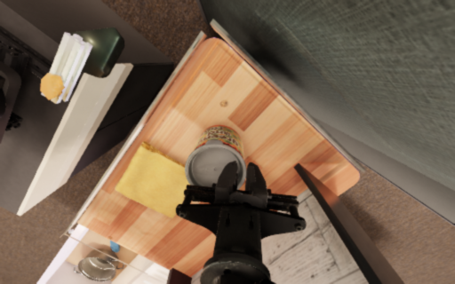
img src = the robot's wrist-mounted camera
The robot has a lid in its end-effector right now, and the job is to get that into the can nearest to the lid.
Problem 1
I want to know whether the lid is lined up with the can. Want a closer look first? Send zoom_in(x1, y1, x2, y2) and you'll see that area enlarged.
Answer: zoom_in(160, 110, 270, 220)
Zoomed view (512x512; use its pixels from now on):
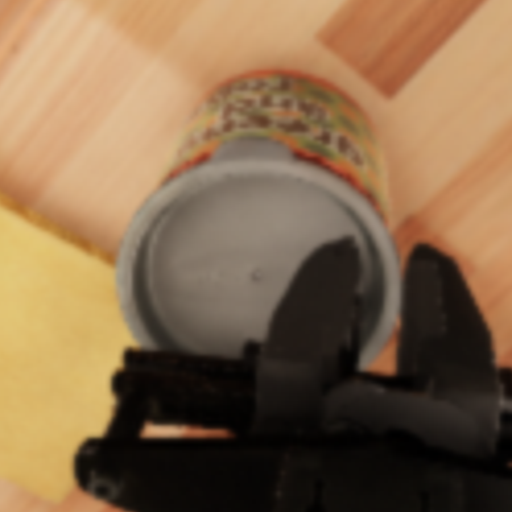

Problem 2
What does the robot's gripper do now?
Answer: Tilt the lid's rear end 4° away from the viewer, pivoting on its leading end. Then guide it straight in.

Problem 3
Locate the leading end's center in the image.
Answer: (261,275)

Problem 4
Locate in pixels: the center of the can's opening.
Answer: (263,262)

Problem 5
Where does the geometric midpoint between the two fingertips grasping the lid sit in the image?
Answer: (380,284)

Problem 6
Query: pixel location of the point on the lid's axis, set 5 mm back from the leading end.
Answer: (259,286)

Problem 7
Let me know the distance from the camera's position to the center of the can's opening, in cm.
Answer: 20.7 cm

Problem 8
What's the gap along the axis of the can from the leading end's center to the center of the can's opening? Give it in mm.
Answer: 5.5 mm

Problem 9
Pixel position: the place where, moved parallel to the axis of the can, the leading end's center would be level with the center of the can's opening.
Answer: (263,263)
